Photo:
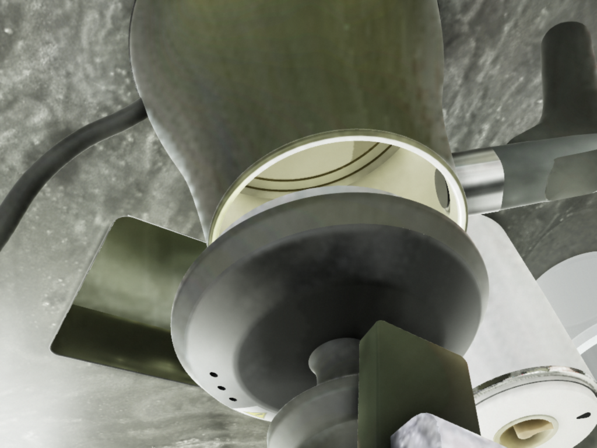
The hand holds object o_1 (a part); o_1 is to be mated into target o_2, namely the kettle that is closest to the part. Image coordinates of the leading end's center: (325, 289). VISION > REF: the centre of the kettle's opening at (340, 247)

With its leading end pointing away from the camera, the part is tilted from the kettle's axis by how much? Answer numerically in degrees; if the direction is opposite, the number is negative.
0
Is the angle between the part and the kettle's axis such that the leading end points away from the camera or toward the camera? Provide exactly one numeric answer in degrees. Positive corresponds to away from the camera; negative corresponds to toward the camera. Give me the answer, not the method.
0
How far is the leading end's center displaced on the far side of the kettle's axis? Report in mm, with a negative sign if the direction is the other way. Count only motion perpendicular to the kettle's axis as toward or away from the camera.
-9.2
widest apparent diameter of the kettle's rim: 247 px
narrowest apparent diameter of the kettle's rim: 179 px
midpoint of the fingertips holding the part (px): (356, 399)
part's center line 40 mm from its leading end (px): (354, 423)
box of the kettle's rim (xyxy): [217, 142, 458, 327]
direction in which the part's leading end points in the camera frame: [-0.12, -0.63, 0.77]
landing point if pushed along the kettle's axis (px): (311, 231)
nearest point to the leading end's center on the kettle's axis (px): (356, 305)
